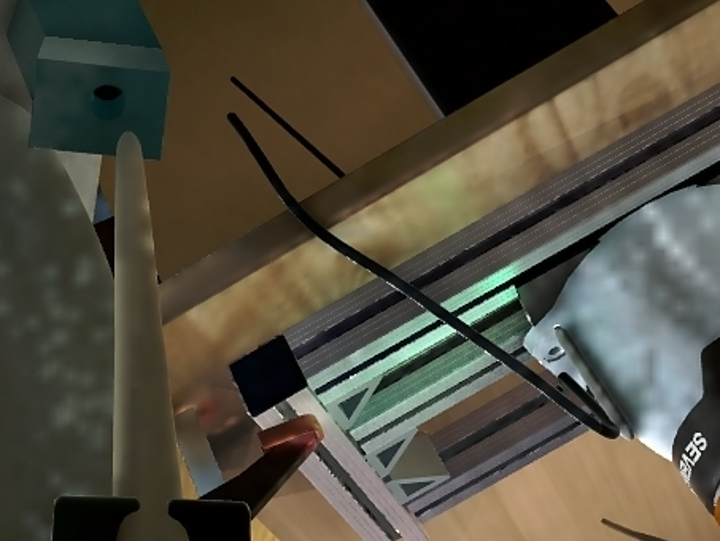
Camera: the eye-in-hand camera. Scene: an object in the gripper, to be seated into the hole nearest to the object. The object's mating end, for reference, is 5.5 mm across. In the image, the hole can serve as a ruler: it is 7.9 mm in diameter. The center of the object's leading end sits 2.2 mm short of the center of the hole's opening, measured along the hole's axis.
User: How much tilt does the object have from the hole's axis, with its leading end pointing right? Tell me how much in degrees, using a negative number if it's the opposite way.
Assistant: 0

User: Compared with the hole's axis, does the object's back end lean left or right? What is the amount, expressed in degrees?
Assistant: 0°

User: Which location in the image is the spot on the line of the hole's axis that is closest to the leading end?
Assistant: [107, 104]

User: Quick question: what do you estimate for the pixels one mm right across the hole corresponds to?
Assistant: 4.5

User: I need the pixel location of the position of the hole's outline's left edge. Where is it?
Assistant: [89, 102]

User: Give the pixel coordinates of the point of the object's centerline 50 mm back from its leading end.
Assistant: [130, 181]

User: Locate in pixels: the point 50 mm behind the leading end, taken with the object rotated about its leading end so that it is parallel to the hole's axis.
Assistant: [133, 183]

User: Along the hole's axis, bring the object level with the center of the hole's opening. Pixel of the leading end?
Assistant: [128, 134]

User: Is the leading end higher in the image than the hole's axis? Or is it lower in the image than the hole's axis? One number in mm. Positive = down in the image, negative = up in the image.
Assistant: +7.3

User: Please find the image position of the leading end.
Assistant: [128, 136]

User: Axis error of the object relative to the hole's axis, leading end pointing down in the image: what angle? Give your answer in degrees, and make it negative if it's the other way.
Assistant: 0

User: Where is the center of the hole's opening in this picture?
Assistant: [107, 102]
